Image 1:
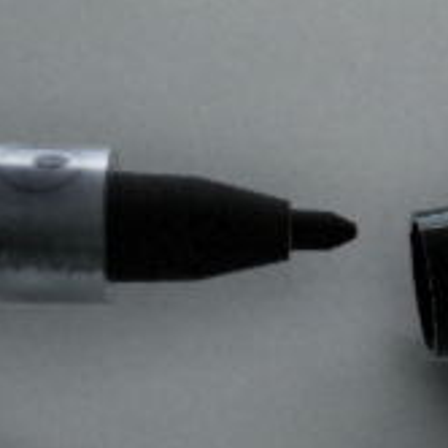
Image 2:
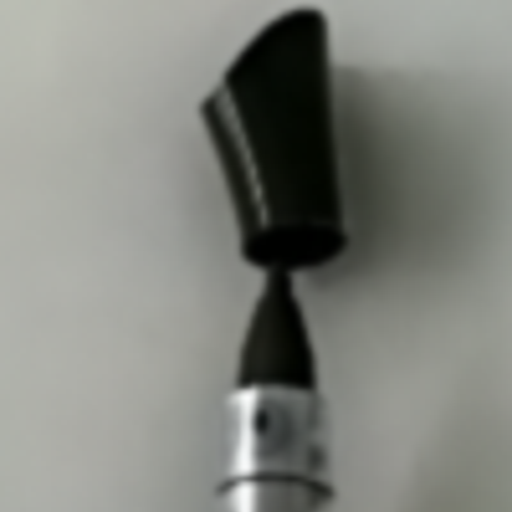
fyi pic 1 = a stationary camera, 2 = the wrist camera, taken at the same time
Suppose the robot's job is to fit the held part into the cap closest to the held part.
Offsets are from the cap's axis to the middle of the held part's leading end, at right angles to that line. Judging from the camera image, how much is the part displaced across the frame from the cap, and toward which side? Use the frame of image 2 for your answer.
2.7 mm toward the left
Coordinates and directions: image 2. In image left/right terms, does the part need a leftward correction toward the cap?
No
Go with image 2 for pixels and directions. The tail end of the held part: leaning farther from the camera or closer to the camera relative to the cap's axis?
closer
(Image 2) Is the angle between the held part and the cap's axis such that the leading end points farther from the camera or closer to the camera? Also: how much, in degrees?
5 degrees farther
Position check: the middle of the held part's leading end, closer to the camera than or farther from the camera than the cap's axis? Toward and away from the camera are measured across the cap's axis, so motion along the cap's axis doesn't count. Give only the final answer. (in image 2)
closer
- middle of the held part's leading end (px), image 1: [357, 231]
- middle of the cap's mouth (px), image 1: [422, 286]
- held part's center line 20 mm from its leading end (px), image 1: [153, 227]
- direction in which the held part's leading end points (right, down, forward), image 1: [0.99, 0.01, 0.15]
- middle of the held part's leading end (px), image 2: [277, 262]
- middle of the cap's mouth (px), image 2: [294, 245]
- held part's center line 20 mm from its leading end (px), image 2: [276, 388]
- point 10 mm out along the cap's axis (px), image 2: [302, 306]
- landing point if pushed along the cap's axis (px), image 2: [273, 224]
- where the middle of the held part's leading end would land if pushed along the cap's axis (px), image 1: [419, 223]
